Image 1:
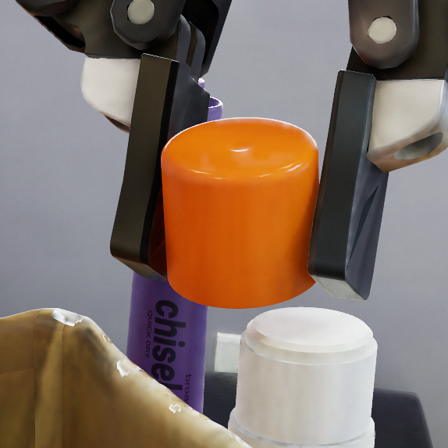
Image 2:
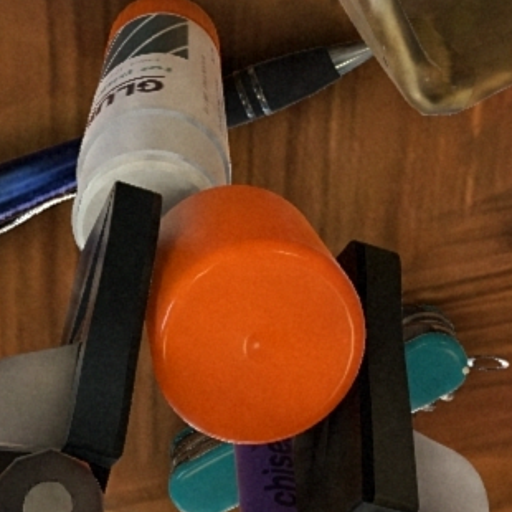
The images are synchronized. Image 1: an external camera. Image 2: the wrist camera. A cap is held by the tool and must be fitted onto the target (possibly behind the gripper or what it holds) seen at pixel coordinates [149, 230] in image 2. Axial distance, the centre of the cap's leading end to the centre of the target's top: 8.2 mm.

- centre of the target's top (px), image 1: (311, 324)
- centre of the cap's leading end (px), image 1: (244, 273)
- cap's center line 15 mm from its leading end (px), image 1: (239, 197)
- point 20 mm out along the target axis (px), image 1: (319, 218)
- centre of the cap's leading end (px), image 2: (231, 272)
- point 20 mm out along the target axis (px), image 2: (145, 302)
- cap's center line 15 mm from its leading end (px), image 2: (251, 314)
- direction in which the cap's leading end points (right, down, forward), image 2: [-0.21, -0.13, 0.97]
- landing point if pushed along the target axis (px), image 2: (228, 245)
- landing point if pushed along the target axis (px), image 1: (242, 316)
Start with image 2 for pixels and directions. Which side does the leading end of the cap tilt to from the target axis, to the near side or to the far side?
far side
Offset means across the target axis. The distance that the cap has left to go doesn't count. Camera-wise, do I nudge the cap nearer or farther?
nearer
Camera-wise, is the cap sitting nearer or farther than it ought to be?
farther
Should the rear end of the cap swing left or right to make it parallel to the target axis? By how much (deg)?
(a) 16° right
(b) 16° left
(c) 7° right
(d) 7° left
d
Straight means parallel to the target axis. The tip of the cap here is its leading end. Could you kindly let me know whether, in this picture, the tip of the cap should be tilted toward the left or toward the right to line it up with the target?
The tip should be tilted toward the right.
